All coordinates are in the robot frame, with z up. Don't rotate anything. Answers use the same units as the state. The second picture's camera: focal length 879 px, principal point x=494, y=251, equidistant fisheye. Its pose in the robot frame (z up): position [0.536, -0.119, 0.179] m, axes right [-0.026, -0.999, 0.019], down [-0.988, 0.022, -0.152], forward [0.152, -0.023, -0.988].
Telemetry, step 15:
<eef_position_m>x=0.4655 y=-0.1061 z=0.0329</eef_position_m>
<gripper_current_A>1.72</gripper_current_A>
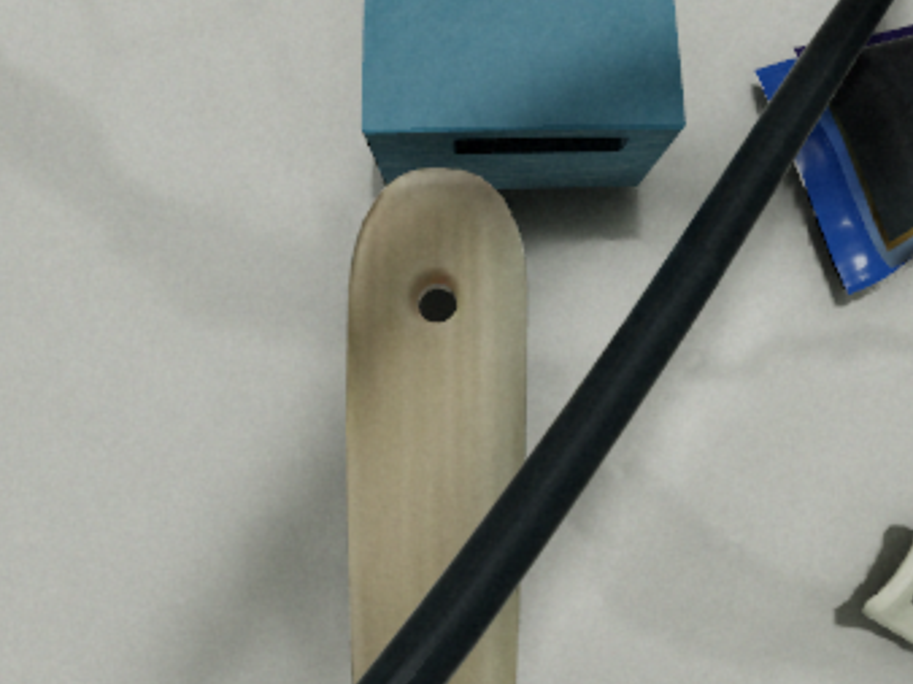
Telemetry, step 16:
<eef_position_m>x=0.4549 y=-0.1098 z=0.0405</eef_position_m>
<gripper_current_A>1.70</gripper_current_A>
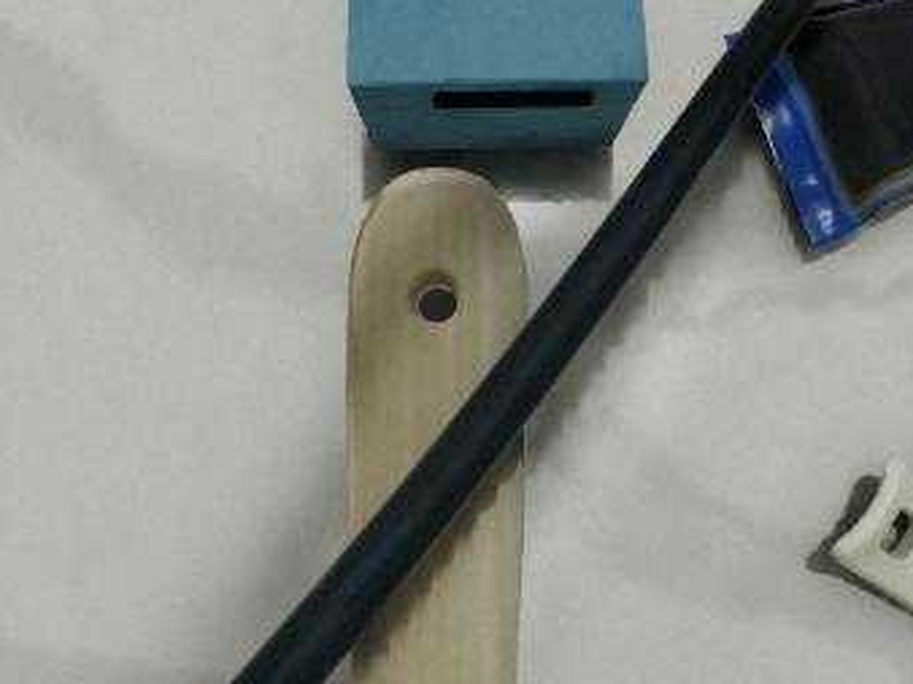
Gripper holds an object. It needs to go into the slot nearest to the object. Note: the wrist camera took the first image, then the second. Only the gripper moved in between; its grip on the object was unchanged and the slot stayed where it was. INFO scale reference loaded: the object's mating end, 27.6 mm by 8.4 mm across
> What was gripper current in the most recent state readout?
1.70 A
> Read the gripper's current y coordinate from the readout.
-0.1098
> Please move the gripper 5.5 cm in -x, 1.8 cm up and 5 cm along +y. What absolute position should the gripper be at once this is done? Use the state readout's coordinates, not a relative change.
x=0.3999 y=-0.0598 z=0.0585
